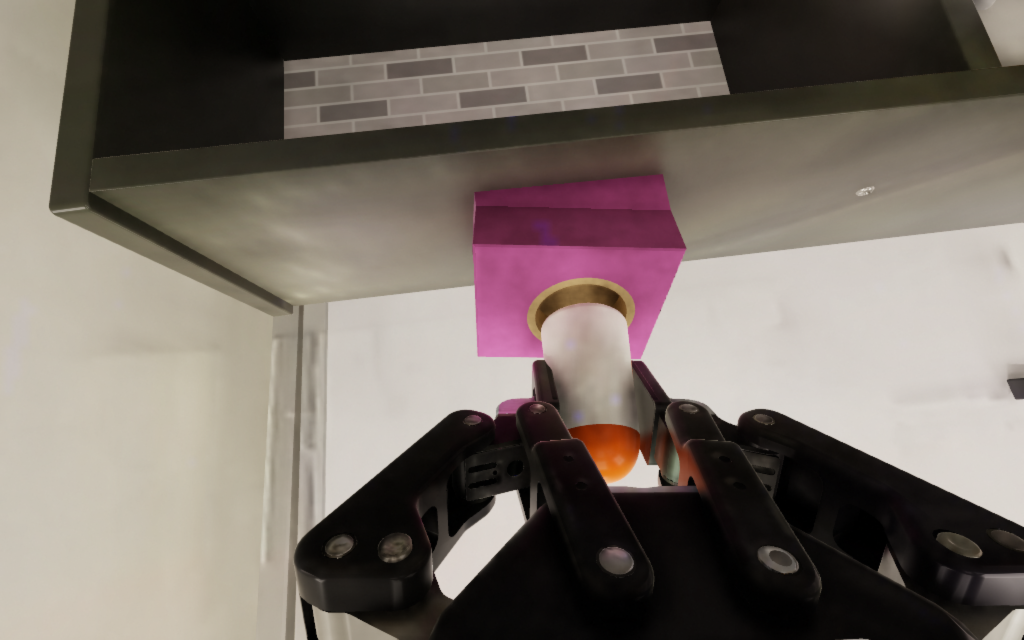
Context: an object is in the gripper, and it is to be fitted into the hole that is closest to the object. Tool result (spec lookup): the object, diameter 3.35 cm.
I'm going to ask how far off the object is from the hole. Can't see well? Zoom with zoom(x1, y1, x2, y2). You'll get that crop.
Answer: zoom(440, 190, 740, 490)
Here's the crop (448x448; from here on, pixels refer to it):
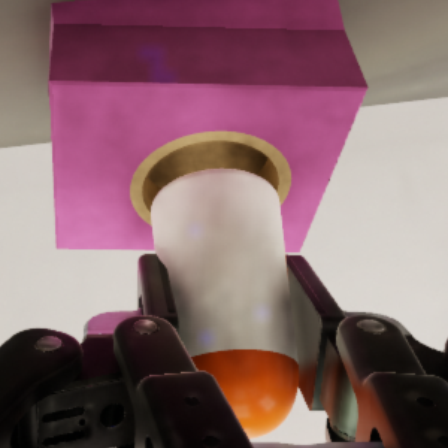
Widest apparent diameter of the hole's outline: 137 px
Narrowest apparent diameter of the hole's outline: 89 px
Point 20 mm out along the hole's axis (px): (218, 249)
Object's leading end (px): (213, 200)
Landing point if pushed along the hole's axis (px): (211, 190)
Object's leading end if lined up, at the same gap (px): (211, 200)

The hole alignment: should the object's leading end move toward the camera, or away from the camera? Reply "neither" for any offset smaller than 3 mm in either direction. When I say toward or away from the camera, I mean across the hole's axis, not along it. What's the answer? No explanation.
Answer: neither
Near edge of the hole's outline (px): (202, 141)

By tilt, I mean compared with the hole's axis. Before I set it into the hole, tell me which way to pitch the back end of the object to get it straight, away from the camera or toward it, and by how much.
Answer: Toward the camera by 8°

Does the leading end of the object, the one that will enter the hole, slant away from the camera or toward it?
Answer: toward
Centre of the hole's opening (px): (209, 189)
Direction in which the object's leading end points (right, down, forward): [-0.01, -0.83, 0.55]
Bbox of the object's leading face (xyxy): [152, 164, 275, 231]
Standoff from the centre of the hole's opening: 0.004 m

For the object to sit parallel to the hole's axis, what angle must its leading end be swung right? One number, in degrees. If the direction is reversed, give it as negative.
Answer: -2

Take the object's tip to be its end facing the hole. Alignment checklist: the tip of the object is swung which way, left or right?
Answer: right
